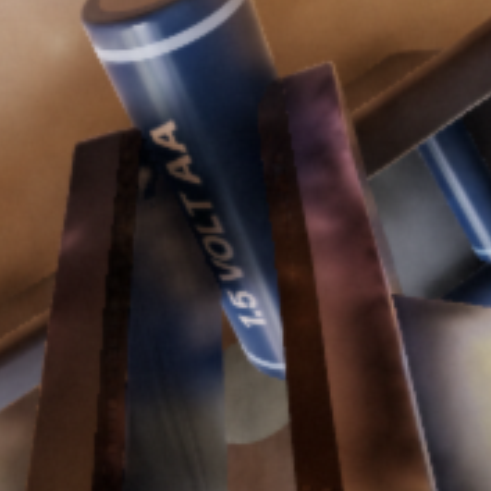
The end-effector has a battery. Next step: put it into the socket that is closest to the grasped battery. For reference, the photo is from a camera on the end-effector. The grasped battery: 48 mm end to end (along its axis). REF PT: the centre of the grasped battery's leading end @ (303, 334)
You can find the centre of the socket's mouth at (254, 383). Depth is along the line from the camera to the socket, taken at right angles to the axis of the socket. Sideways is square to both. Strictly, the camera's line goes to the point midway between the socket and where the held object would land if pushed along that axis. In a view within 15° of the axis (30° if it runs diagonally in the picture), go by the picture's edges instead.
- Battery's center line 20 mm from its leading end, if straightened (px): (224, 218)
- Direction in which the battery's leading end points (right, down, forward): [0.34, 0.77, 0.53]
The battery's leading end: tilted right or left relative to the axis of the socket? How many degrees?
7° left
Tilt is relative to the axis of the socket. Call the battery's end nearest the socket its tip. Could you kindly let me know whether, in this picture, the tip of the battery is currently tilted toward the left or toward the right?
The tip is tilted toward the left.
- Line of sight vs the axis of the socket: 45°
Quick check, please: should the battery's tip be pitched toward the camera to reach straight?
Yes
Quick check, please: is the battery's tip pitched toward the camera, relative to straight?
No
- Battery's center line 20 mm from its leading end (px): (251, 214)
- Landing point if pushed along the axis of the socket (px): (314, 351)
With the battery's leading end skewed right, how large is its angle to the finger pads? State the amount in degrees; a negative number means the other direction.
0
